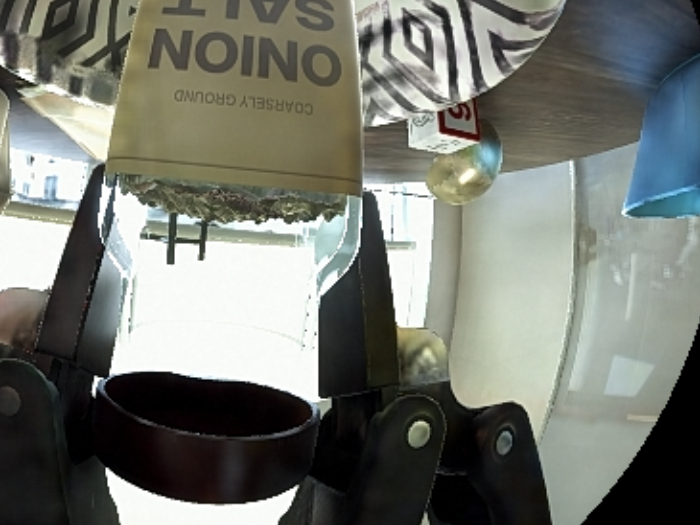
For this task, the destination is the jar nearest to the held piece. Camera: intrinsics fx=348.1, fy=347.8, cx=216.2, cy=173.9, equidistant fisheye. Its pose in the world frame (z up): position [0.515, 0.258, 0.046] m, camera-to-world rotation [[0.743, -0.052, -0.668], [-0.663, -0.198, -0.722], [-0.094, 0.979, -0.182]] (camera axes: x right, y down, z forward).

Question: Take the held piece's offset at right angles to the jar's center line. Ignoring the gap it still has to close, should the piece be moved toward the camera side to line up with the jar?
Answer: No
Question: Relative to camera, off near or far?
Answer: Near
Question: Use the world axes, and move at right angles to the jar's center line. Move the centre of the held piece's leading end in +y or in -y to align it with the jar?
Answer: -y
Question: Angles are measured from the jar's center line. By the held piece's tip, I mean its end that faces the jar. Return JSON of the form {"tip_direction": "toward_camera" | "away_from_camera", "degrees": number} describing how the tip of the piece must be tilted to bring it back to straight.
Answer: {"tip_direction": "toward_camera", "degrees": 10}
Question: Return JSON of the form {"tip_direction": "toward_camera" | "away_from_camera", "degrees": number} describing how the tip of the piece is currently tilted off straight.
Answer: {"tip_direction": "away_from_camera", "degrees": 10}
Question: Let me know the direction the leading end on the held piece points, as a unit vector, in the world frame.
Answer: [-0.08, -0.15, -0.98]
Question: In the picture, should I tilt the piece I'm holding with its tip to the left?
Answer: Yes
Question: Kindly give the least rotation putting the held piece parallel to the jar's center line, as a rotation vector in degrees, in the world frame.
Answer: [9, -5, 0]
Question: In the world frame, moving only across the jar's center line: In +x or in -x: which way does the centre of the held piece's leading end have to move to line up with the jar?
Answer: -x
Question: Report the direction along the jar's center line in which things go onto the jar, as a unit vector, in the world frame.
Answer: [0.00, 0.00, -1.00]
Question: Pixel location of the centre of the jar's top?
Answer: (215, 343)
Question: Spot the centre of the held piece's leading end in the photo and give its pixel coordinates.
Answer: (208, 397)
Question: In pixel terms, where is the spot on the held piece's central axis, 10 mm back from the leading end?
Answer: (202, 440)
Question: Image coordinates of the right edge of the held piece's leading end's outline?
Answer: (317, 404)
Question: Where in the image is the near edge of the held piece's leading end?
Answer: (205, 438)
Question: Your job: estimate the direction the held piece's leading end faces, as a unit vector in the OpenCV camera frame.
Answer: [0.13, -0.93, 0.34]
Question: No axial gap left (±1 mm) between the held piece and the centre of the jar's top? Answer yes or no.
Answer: No
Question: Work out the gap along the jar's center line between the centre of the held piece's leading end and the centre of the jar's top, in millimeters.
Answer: 11 mm
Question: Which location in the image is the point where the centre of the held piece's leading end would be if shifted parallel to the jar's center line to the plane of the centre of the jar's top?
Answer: (214, 347)
